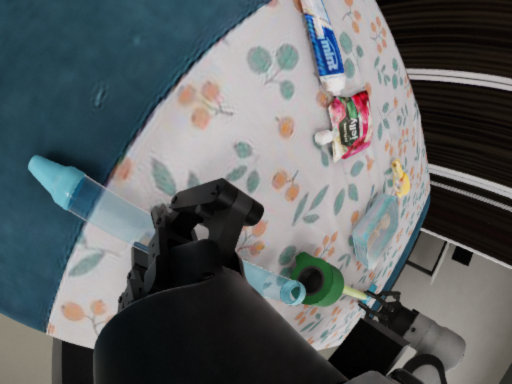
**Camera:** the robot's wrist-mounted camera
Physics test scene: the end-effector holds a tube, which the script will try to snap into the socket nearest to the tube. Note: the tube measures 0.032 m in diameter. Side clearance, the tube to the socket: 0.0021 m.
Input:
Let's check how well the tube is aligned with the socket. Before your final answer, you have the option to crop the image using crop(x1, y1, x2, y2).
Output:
crop(240, 240, 340, 340)
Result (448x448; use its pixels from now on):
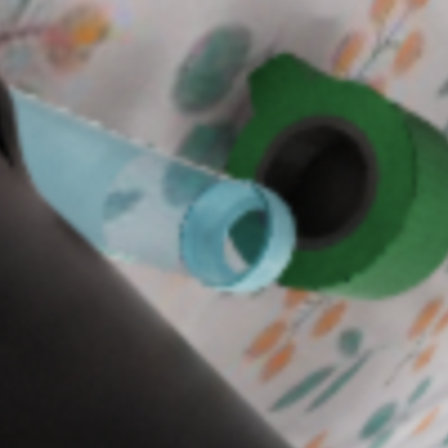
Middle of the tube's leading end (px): (252, 241)
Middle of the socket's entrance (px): (314, 182)
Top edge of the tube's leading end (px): (271, 193)
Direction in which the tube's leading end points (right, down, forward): [0.70, 0.49, 0.51]

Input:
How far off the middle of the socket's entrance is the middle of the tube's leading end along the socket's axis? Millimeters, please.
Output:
Unclear at this size: roughly 2 to 35 mm. A closer look would settle it.
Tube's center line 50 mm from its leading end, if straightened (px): (151, 214)
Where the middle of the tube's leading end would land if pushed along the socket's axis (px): (292, 251)
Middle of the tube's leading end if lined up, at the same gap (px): (277, 167)

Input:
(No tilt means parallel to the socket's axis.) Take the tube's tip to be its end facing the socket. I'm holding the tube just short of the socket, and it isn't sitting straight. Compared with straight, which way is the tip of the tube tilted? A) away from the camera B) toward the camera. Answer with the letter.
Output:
B

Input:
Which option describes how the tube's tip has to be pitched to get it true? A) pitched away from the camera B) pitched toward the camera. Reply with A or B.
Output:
A

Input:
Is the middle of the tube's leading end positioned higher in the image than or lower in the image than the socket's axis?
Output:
Lower

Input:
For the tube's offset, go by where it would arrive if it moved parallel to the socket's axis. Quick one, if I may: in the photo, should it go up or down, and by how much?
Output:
Up, 22.7 mm
